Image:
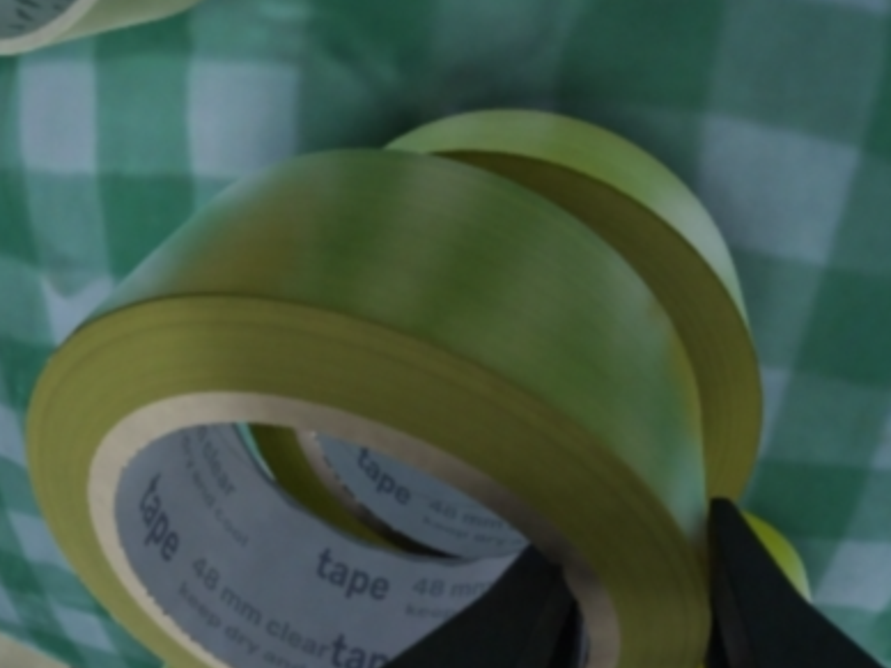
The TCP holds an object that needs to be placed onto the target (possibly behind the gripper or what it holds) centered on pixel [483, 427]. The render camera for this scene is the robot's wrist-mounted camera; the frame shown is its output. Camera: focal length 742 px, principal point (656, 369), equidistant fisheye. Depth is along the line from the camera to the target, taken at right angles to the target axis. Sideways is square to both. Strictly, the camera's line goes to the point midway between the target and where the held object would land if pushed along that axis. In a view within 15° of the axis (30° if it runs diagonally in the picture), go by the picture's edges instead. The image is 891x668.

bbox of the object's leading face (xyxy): [154, 145, 698, 600]
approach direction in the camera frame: [0.00, -0.50, 0.86]
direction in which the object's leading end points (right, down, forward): [0.01, -0.60, 0.80]
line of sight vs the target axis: 36.9°
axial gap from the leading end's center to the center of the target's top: 9 mm
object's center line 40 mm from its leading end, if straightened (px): (335, 579)
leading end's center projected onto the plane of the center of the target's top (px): (418, 400)

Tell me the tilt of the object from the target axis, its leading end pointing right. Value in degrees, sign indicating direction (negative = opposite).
-2.5

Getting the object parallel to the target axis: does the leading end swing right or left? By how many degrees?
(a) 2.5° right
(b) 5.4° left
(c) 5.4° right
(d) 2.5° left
a

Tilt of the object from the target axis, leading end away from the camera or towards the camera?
towards

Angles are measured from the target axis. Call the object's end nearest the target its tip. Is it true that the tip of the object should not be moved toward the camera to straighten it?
Yes

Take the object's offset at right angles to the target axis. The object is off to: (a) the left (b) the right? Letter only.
a

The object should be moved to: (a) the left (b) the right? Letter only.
b
